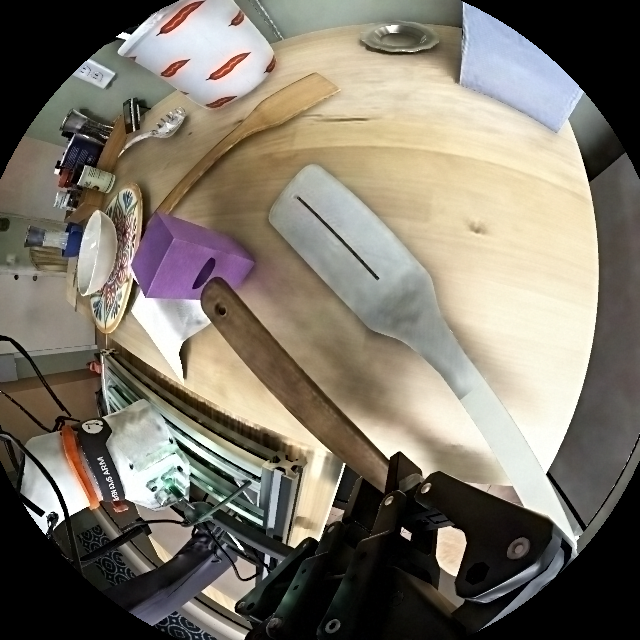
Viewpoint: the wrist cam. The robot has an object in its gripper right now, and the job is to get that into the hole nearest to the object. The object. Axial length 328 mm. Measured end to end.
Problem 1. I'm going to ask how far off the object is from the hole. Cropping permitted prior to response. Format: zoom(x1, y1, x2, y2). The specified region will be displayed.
zoom(140, 210, 360, 430)
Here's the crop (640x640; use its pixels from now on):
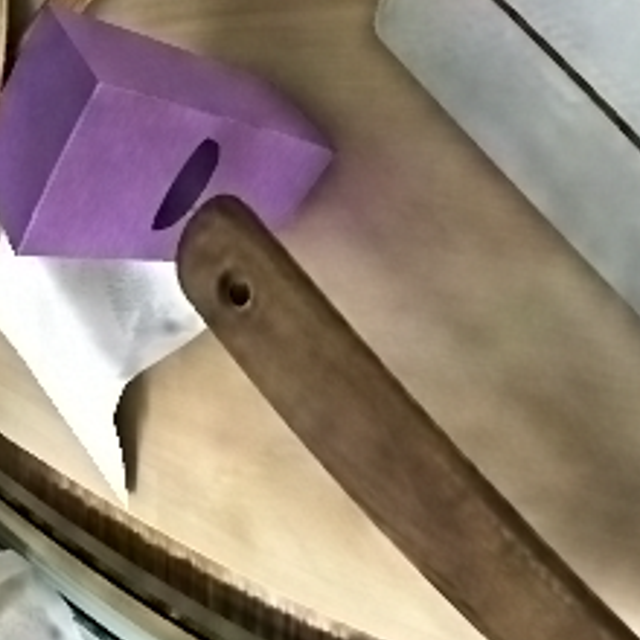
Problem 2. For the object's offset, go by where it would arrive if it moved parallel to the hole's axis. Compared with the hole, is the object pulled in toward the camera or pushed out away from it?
Pulled in
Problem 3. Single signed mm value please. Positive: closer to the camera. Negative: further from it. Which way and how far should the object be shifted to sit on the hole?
-4.2
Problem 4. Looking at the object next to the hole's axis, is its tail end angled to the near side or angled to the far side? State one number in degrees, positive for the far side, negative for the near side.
0
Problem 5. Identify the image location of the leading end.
[200, 224]
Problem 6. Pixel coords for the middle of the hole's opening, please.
[188, 186]
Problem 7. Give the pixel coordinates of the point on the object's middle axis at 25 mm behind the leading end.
[256, 295]
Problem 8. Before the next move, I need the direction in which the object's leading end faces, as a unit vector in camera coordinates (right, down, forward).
[-0.69, -0.68, 0.22]
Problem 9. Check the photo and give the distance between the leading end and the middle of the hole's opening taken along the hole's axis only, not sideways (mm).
15.3
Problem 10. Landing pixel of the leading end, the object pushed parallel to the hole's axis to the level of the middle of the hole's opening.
[172, 186]
